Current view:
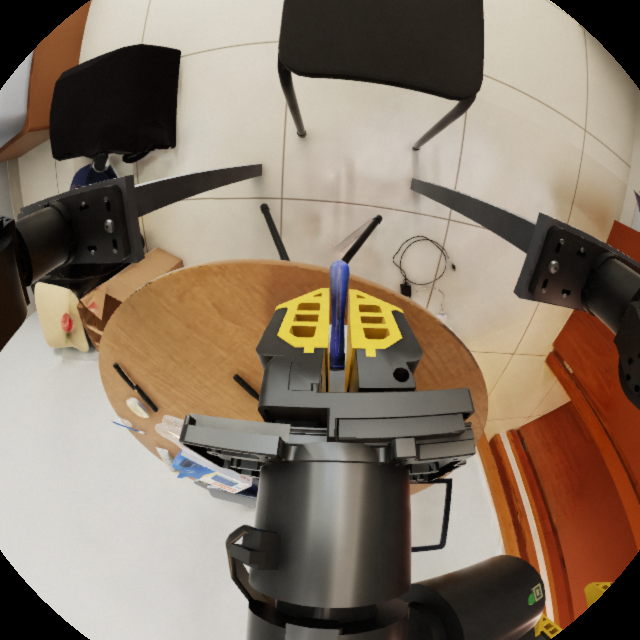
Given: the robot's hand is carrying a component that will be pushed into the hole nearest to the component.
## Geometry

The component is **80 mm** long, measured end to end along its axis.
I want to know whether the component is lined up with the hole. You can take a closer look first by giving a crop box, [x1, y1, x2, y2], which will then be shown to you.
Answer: [280, 310, 380, 410]
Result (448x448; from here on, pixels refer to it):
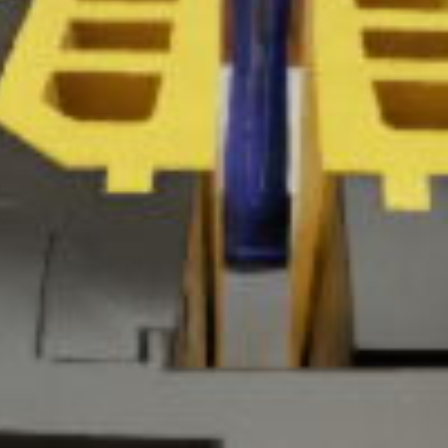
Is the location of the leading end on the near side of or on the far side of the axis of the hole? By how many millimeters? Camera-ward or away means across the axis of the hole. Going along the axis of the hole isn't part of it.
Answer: 0 mm
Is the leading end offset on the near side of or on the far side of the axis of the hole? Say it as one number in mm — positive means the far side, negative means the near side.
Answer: 0
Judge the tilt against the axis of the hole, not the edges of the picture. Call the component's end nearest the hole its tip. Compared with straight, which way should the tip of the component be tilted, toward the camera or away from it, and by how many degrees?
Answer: Toward the camera, 2°
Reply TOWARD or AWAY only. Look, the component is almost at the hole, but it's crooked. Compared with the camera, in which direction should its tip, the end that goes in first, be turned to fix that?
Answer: TOWARD
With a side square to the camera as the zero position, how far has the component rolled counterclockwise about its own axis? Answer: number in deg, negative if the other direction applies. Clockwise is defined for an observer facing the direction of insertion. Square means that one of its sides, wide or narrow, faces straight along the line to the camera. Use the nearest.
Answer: 0
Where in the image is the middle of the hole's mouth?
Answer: (249, 261)
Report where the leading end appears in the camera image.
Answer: (252, 260)
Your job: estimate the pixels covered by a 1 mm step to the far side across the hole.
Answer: 4.4
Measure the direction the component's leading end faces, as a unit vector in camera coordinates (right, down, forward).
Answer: [0.01, 0.81, 0.58]
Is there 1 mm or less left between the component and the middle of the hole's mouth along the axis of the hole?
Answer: Yes
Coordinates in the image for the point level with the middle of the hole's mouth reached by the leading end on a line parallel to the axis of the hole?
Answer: (252, 260)
